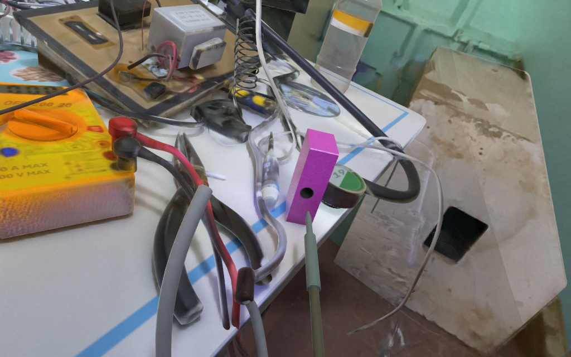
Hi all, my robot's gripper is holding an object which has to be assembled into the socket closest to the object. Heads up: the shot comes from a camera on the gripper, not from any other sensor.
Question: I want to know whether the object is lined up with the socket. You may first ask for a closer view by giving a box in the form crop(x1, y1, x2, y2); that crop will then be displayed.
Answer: crop(260, 160, 360, 260)
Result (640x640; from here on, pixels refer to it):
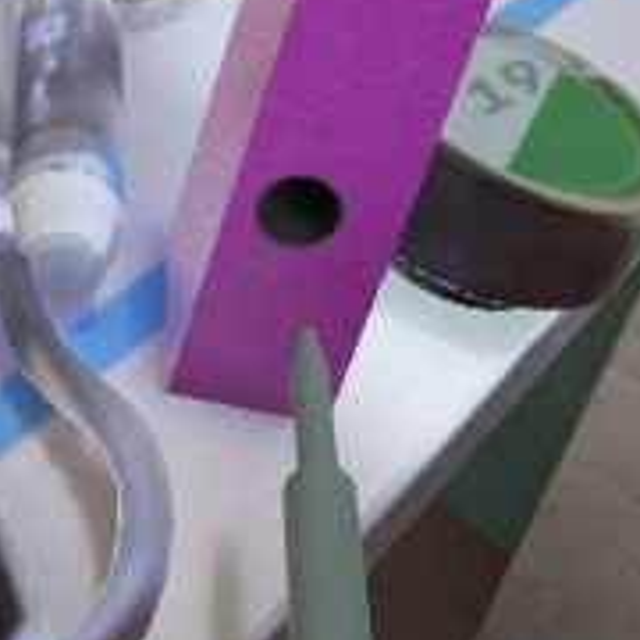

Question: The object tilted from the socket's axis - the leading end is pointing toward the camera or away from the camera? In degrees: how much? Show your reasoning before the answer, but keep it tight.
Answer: If it were straight, the object would be seen about 39° from end-on
It's seen about 36° from end-on
Its tail end leans 39 - 36 = 3° toward the camera, so its leading end points away from the camera
Final answer: Away, 3 degrees

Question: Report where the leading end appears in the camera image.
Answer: [307, 330]

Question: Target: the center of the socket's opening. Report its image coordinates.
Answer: [299, 211]

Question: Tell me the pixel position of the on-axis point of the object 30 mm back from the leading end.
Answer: [320, 511]

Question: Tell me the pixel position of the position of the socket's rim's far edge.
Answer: [302, 244]

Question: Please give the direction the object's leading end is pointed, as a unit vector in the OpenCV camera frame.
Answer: [0.02, -0.50, 0.87]

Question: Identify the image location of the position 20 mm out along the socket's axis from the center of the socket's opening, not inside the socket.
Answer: [308, 317]

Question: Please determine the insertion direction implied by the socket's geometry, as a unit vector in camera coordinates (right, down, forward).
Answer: [0.00, -0.55, 0.84]

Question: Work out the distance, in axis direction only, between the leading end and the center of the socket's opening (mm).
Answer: 22.2 mm

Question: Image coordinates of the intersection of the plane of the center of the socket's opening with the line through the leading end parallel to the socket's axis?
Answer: [297, 212]

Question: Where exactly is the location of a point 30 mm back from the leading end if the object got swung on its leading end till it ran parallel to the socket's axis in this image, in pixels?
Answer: [324, 524]

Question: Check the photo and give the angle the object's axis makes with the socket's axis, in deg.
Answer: 3 degrees
